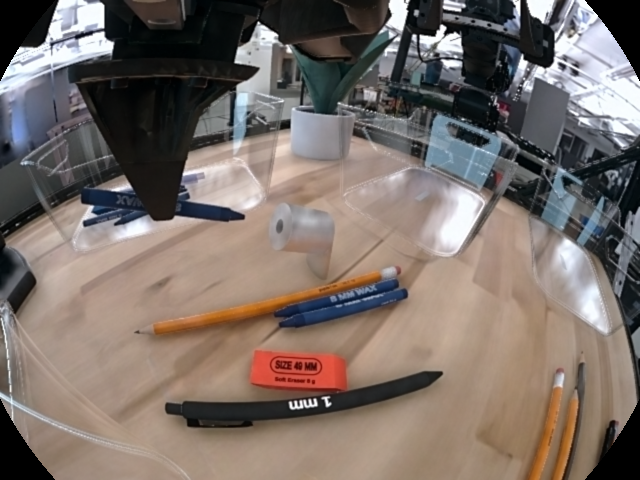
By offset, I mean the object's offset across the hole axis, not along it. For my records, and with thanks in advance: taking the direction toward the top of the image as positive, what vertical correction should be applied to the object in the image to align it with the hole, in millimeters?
-2.0 mm
